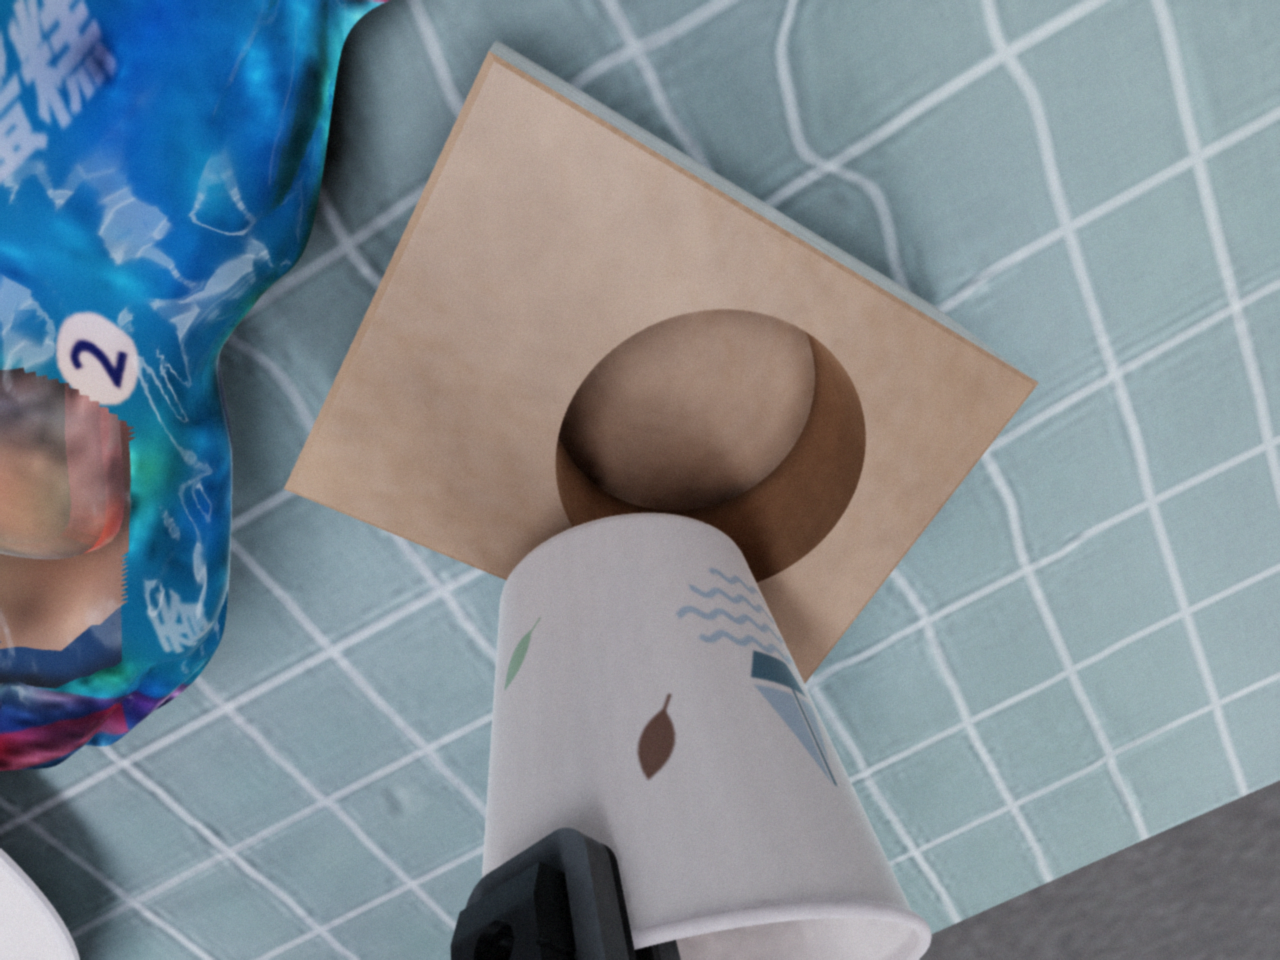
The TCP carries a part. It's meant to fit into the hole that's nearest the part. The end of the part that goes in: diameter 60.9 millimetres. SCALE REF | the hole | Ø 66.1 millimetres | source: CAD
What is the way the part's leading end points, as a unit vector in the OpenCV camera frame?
[-0.17, -0.75, 0.65]
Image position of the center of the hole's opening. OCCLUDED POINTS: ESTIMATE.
(712, 461)
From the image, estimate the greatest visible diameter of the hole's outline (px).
315 px
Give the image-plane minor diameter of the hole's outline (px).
277 px
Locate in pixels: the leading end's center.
(623, 586)
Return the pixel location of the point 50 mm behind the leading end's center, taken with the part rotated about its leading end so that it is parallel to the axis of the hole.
(653, 756)
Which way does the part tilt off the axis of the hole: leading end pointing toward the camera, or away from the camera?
toward
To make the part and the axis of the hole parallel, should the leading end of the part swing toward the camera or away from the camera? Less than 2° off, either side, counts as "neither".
away
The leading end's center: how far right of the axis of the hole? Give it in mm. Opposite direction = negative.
-25.1
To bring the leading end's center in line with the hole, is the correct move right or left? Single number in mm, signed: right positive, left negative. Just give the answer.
25.1
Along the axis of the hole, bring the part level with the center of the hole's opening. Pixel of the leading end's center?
(618, 557)
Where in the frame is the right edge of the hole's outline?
(864, 419)
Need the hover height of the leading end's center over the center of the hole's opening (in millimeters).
11.5 mm
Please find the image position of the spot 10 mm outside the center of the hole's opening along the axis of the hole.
(721, 483)
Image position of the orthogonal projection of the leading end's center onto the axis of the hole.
(723, 486)
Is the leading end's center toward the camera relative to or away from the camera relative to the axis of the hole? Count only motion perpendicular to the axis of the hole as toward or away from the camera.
away
